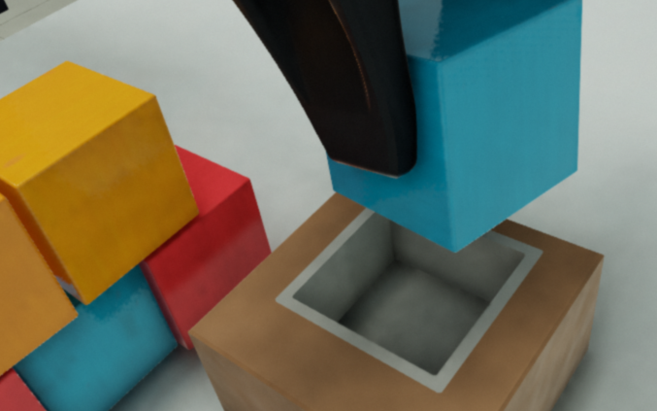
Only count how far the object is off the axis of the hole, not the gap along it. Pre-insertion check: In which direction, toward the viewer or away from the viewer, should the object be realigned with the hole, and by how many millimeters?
Toward the viewer, 10 mm

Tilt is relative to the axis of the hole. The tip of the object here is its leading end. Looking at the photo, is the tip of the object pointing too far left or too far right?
It's pointing too far right.

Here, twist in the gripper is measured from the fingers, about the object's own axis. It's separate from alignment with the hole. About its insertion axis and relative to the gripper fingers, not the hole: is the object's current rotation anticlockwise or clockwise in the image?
clockwise

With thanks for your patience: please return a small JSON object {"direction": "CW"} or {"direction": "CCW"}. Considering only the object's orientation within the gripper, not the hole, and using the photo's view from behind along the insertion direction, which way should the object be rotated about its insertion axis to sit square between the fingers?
{"direction": "CCW"}

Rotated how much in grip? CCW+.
-2°

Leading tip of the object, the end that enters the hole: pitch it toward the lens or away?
Away

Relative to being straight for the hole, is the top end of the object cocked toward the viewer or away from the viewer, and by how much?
Away from the viewer, 10°

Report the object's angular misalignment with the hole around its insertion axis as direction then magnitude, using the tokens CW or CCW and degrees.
CW 12

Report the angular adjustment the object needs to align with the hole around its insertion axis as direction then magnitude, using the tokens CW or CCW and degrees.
CCW 12

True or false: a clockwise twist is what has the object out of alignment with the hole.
True

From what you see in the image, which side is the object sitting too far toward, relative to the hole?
The right

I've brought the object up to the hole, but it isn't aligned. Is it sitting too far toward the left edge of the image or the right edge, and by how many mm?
The right edge, 11 mm

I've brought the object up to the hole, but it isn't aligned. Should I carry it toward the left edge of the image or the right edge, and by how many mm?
The left edge, 11 mm
